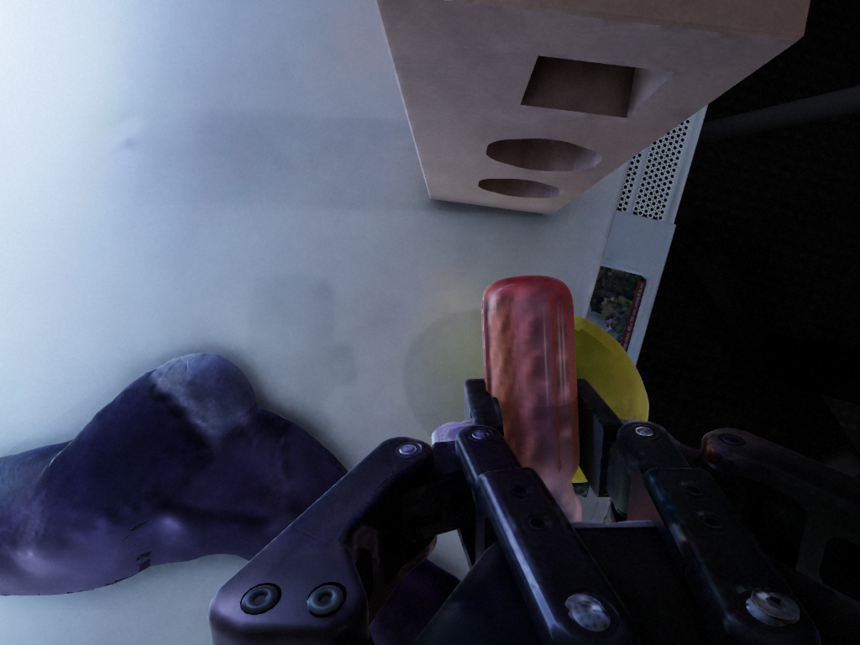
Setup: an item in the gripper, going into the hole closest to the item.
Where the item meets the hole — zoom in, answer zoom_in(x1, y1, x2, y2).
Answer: zoom_in(330, 20, 770, 460)
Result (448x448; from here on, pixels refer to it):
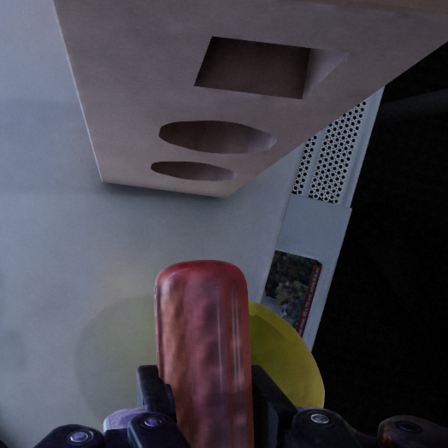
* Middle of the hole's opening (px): (215, 138)
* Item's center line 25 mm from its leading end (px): (201, 340)
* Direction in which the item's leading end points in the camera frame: [-0.05, -1.00, -0.01]
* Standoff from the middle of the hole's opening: 35.2 mm
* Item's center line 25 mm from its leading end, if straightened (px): (185, 339)
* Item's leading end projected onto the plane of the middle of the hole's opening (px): (215, 145)
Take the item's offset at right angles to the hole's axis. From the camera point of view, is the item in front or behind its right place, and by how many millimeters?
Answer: Behind, 7.7 mm
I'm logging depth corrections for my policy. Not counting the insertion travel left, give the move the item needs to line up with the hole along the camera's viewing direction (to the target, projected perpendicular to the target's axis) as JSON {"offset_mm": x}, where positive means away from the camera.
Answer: {"offset_mm": -7.7}
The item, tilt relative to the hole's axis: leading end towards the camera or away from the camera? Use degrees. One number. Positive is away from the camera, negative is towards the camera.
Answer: 2
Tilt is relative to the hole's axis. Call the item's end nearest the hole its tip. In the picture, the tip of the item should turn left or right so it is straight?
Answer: right
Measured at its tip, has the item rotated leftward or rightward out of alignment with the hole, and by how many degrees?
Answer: Leftward, 11°
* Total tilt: 12 degrees
